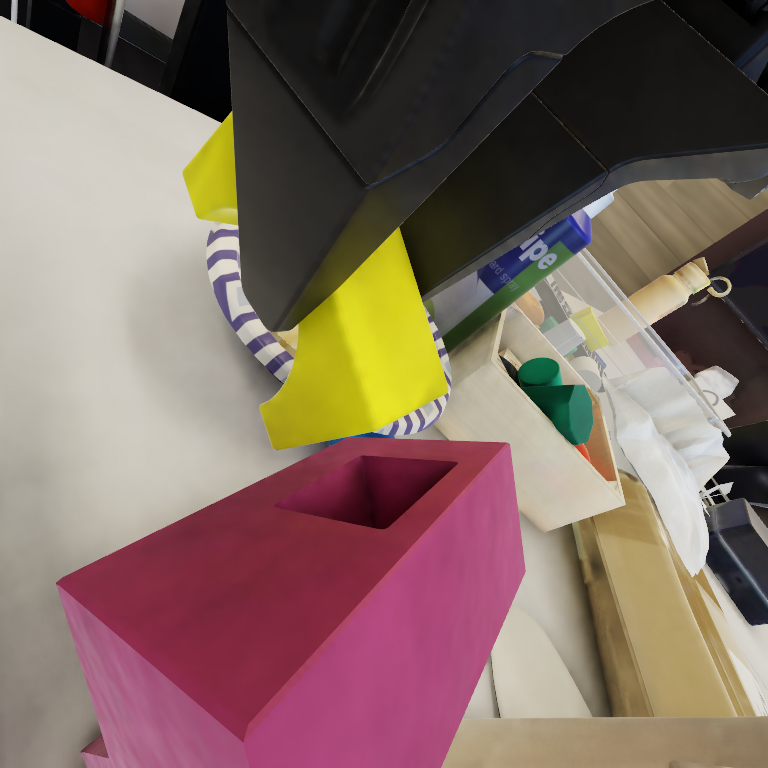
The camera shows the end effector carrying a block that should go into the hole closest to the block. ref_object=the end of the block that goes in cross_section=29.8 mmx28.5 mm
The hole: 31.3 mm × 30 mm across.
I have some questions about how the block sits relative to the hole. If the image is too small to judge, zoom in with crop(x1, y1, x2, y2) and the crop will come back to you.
crop(210, 230, 560, 580)
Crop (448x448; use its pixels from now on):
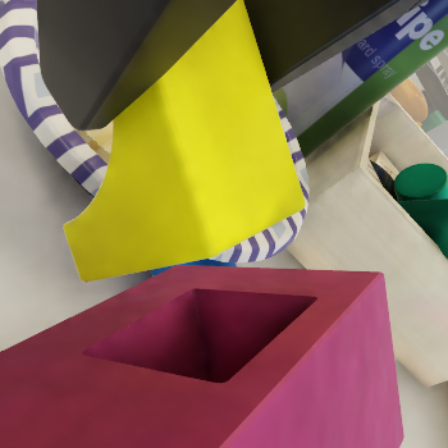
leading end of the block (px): (199, 244)
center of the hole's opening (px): (204, 324)
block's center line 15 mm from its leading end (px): (172, 159)
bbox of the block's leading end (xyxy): [79, 207, 309, 285]
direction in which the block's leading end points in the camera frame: [0.30, 0.95, 0.03]
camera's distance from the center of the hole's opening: 8.7 cm
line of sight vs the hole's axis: 68°
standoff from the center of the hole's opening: 14.4 mm
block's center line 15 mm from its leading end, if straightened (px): (184, 157)
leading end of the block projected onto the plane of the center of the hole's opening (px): (213, 325)

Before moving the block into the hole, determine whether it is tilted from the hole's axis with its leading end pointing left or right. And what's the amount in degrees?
8° right

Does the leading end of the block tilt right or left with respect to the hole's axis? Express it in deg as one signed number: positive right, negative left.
+8

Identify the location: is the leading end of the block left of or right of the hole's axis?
right

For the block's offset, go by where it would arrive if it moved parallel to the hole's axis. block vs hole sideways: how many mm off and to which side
1.5 mm, right

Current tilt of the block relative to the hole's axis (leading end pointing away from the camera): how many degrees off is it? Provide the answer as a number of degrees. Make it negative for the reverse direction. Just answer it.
-6

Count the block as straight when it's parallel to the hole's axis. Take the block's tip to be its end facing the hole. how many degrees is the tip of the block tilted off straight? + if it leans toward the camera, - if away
+6°

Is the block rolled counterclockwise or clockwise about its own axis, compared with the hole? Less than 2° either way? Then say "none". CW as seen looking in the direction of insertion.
none

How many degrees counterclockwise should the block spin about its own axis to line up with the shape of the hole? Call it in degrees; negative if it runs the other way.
-1
